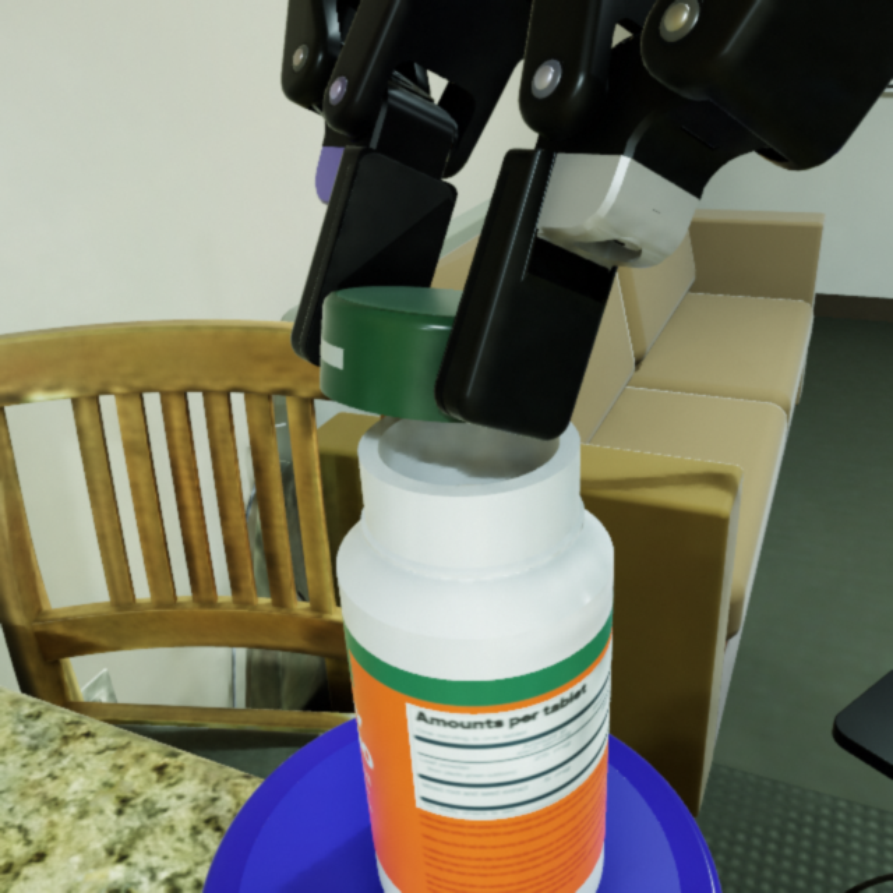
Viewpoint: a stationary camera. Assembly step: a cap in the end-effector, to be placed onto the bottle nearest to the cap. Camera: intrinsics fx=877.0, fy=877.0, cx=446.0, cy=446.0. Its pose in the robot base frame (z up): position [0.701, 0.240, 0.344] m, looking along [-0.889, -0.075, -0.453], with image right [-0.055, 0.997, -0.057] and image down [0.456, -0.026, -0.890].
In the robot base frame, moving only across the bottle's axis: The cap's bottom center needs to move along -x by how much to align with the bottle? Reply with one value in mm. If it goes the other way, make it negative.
0
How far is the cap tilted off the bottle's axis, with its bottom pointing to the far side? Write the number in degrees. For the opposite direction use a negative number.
-10
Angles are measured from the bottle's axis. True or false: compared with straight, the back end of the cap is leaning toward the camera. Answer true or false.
false
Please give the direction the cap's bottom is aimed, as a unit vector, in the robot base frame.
[0.19, -0.12, -0.97]
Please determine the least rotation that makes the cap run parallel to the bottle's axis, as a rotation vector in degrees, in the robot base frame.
[7, 11, 0]
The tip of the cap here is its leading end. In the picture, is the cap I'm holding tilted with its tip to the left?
Yes
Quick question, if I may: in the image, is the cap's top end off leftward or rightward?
It is off 8° rightward.
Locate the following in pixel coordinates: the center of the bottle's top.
(468, 440)
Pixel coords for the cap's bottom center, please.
(436, 392)
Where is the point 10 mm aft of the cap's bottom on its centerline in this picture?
(440, 332)
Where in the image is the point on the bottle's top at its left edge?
(357, 447)
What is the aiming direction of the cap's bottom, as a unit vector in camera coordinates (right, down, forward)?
[-0.08, 0.96, 0.28]
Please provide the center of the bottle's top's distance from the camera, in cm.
14.9 cm
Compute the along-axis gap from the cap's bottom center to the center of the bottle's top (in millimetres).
9 mm
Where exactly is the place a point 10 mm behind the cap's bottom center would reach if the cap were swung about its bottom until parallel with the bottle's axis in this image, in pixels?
(432, 335)
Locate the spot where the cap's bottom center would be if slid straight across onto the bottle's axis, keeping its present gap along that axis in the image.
(465, 390)
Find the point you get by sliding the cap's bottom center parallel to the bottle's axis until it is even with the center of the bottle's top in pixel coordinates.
(439, 442)
